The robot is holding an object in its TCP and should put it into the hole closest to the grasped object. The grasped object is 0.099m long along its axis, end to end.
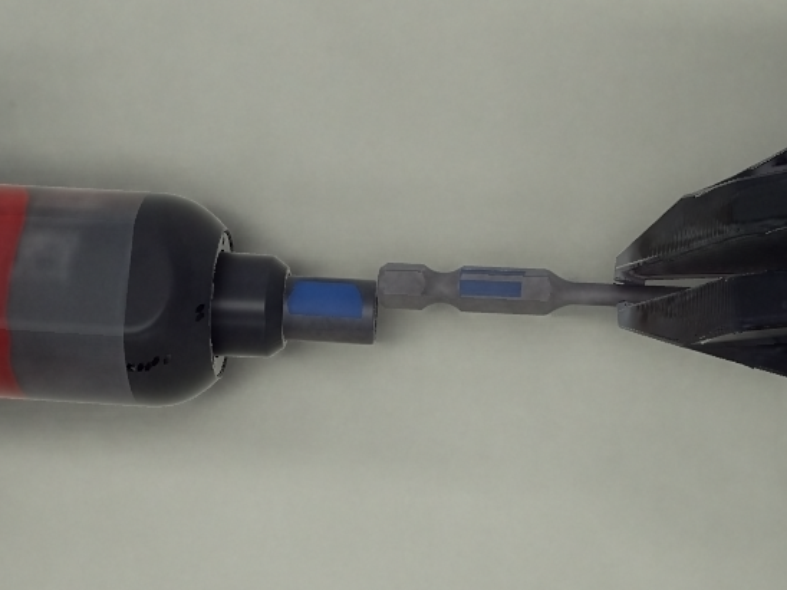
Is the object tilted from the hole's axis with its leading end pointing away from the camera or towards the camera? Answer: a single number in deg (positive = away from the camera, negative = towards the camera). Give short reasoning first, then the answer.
Leading end at [379, 285]
30 mm back along its center line: [578, 293]
If it were straight, that would be at [576, 296]
The difference has a component of 1.6 px towards the camera
At about 0.86 px/mm, that's 1.6 / 0.86 = 1.9 mm
Its tail end leans asin(1.9 / 30) = 4° that way, so its leading end points away from the camera
Answer: 4

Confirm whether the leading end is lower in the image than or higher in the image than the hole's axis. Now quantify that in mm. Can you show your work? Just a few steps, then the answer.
Leading end at [379, 285], hole at [376, 312]
Gap along the axis ≈ 0.4 mm
Pushed straight in, it lands at [376, 285]
Its miss has a component of 27.2 px up in the image
Scale that way ≈ 6.42 px/mm
Offset = 27.2 / 6.42 = 4.2 mm
Answer: higher, 4.2 mm

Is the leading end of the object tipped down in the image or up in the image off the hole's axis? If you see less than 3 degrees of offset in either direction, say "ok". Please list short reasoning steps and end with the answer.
Leading end at [379, 285]
30 mm back along its center line: [578, 293]
If it were straight, that would be at [576, 296]
The difference has a component of 2.4 px up in the image
At about 6.64 px/mm, that's 2.4 / 6.64 = 0.4 mm
Its tail end leans asin(0.4 / 30) = 1° that way, so its leading end points down in the image
Answer: ok

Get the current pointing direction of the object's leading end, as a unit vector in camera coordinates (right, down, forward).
[-0.99, -0.05, 0.13]

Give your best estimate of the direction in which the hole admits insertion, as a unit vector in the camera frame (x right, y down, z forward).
[-1.00, -0.06, 0.07]

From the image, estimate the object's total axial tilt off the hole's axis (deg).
4 degrees
